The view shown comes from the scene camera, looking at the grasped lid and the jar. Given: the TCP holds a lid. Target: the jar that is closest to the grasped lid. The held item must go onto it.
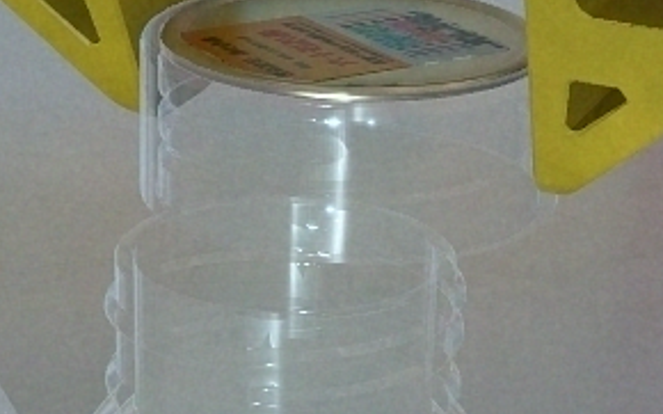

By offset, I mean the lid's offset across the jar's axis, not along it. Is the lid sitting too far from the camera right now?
No

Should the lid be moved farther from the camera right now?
Yes

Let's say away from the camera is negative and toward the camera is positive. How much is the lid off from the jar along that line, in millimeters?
+5.4 mm

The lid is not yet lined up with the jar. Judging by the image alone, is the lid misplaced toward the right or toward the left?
Toward the right

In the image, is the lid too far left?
No

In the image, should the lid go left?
Yes
